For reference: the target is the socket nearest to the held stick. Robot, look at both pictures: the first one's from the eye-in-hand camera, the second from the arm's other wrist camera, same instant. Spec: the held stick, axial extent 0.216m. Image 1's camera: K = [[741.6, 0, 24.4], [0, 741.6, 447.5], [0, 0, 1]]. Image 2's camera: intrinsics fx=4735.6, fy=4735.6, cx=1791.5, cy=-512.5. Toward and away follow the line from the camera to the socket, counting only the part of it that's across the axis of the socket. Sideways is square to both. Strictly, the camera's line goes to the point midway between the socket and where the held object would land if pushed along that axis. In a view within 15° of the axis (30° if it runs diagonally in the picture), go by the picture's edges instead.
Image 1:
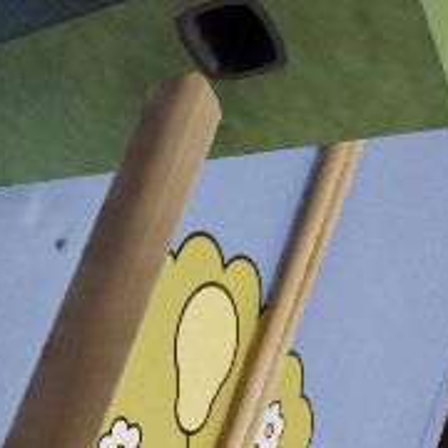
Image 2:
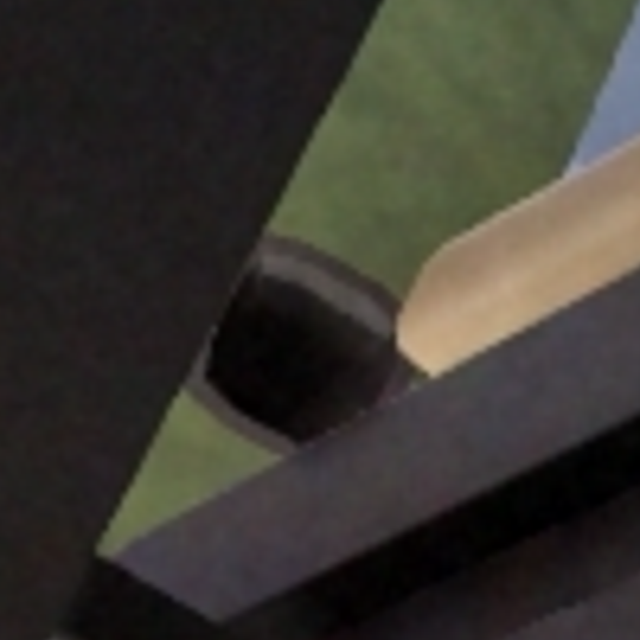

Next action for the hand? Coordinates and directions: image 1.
Tilt the held stick's rear end 5.9° to the far side, pivoting on its leading end. Move the held stick 2 mm right and 3 mm to the far side. Then slide it straight in.
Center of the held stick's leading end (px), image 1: (188, 94)
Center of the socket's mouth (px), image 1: (230, 41)
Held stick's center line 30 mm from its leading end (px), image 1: (87, 348)
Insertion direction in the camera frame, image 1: [0.37, -0.92, 0.15]
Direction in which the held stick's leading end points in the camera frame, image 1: [0.36, -0.90, 0.25]
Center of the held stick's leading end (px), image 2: (456, 328)
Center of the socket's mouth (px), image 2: (303, 353)
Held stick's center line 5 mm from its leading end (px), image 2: (509, 300)
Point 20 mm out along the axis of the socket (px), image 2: (496, 198)
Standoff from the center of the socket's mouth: 10 mm
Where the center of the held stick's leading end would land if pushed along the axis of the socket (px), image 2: (362, 401)
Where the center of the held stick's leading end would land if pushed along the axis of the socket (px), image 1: (221, 13)
